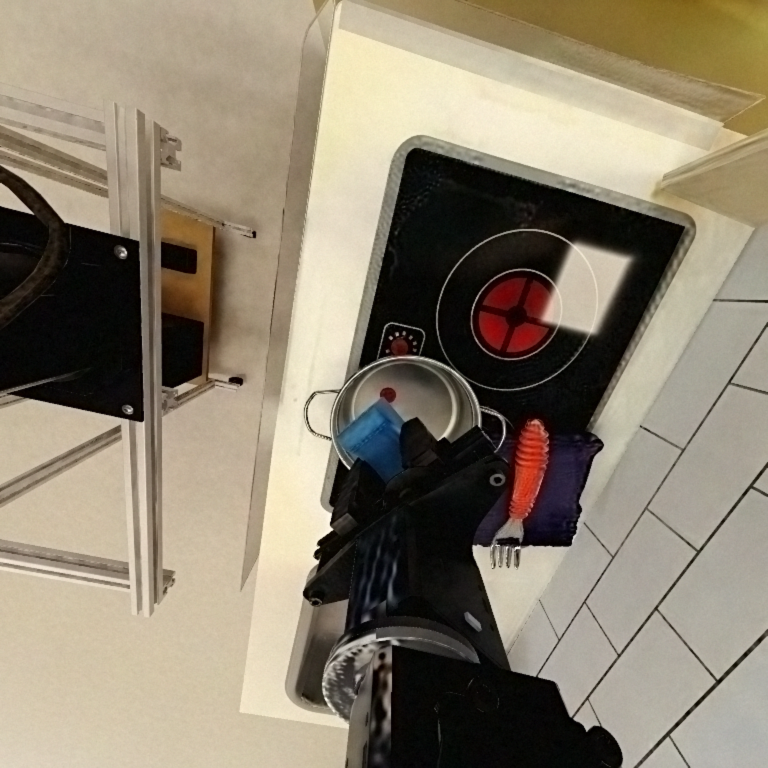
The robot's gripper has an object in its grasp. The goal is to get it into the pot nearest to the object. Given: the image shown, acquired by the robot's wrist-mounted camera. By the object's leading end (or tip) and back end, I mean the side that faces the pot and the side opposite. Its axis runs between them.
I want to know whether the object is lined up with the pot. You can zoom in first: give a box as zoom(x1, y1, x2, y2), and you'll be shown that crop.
zoom(230, 290, 540, 600)
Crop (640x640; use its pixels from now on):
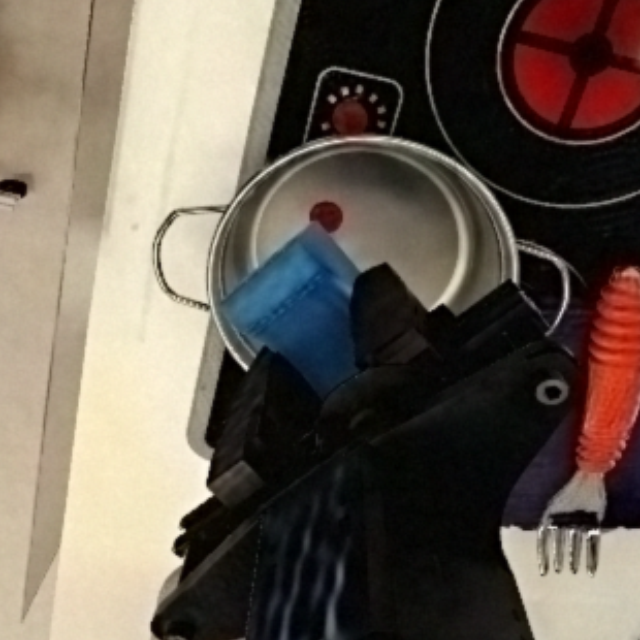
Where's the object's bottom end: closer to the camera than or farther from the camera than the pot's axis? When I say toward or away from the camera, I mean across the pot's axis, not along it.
farther
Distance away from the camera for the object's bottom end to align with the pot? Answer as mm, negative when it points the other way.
-5.9
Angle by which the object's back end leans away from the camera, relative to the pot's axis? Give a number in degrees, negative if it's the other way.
-11
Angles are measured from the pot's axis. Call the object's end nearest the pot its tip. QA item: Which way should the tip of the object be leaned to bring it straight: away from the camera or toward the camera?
The tip should be leaned 11° toward the camera.
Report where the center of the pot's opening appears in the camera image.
(362, 287)
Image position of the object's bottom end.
(346, 325)
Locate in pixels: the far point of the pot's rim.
(373, 411)
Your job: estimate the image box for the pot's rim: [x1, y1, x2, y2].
[215, 142, 512, 411]
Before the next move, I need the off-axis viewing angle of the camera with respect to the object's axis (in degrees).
22°
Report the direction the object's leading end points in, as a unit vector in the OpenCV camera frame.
[0.16, -0.14, 0.98]
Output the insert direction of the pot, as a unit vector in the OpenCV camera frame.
[0.01, -0.31, 0.95]
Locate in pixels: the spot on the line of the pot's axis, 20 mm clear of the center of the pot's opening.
(366, 320)
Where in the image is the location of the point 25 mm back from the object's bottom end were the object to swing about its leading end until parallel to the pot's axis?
(349, 375)
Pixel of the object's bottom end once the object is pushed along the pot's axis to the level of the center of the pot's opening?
(344, 305)
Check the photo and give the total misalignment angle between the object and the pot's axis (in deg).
13°
